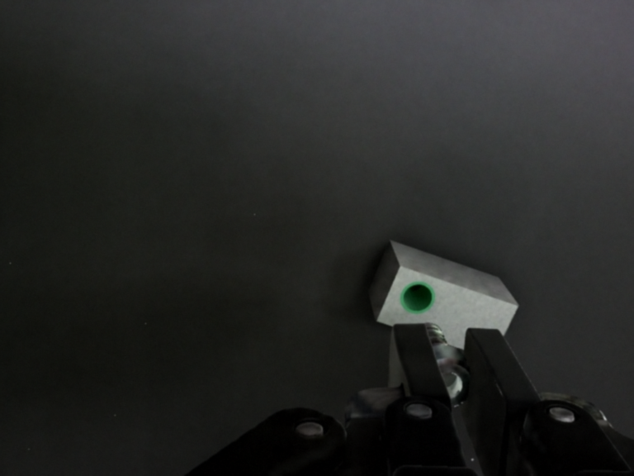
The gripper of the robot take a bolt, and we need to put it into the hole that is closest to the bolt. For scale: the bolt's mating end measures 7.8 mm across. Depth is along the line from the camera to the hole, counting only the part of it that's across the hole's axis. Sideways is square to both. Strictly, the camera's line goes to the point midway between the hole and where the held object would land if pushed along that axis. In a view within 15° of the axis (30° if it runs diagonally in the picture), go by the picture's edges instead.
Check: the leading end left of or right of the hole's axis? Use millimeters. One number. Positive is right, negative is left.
-1.5
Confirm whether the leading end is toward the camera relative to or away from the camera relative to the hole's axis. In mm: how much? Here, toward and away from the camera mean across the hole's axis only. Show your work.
Leading end at (427, 336), hole at (417, 297)
Gap along the axis ≈ 31.2 mm
Pushed straight in, it lands at (408, 289)
Its miss has a component of 11.3 px toward the camera
Scale that way ≈ 3.1 px/mm
Offset = 11.3 / 3.1 = 3.6 mm
Final answer: Toward, 3.6 mm
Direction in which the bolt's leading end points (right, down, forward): [-0.04, -0.32, 0.95]
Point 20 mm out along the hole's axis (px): (429, 327)
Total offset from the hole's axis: 3.9 mm
